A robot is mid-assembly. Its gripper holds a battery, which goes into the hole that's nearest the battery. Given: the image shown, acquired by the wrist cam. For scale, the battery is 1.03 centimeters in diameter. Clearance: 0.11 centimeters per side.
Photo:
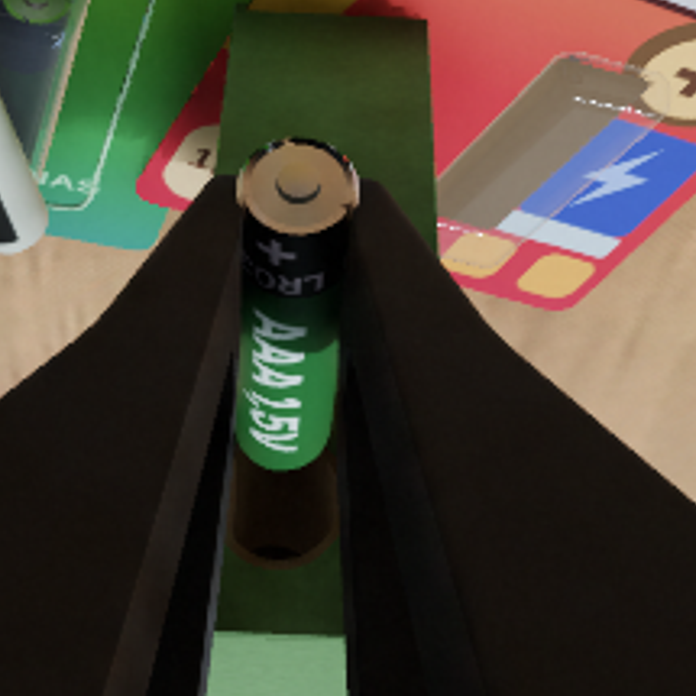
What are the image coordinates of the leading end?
(282, 423)
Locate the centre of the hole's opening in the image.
(279, 496)
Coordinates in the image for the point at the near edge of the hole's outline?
(274, 560)
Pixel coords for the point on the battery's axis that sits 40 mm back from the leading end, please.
(296, 207)
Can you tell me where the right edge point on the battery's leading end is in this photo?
(331, 426)
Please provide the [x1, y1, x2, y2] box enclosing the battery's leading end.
[234, 376, 331, 473]
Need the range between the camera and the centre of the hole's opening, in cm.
14.5 cm
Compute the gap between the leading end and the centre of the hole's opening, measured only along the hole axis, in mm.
2 mm
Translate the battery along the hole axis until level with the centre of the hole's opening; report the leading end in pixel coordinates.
(281, 434)
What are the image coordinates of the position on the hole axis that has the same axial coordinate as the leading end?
(280, 484)
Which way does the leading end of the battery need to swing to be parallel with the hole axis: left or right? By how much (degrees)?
0 degrees
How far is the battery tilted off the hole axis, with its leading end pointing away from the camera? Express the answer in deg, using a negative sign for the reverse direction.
2
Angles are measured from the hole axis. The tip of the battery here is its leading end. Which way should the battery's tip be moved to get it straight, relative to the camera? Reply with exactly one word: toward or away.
toward
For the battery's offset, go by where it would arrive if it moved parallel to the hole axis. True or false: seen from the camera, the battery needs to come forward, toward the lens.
True
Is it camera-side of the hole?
No.
